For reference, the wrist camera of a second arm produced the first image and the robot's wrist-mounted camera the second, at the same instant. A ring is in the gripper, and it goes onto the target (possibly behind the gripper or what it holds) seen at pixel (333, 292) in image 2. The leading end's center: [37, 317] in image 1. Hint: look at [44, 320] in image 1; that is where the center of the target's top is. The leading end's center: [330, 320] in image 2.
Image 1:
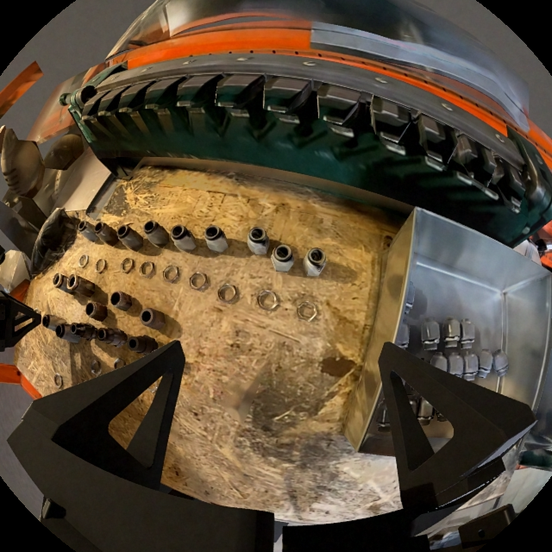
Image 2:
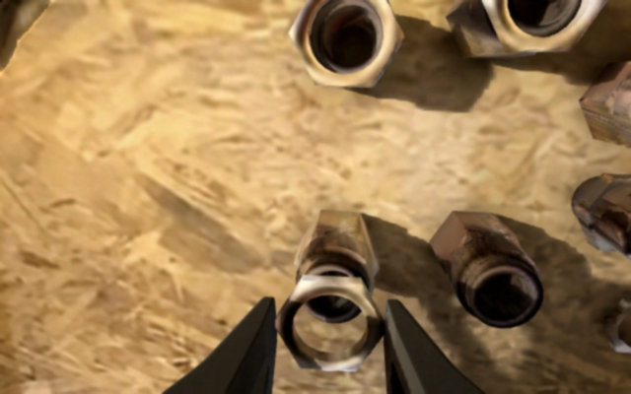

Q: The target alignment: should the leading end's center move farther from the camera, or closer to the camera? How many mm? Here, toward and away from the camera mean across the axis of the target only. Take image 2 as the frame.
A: 1.9 mm farther
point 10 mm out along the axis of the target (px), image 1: [40, 319]
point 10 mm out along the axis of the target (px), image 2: [332, 309]
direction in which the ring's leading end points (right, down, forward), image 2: [0.05, -0.26, 0.97]
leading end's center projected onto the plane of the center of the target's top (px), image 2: [333, 287]
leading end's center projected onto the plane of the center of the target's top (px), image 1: [45, 319]
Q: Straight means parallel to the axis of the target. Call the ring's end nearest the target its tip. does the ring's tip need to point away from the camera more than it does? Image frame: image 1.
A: no
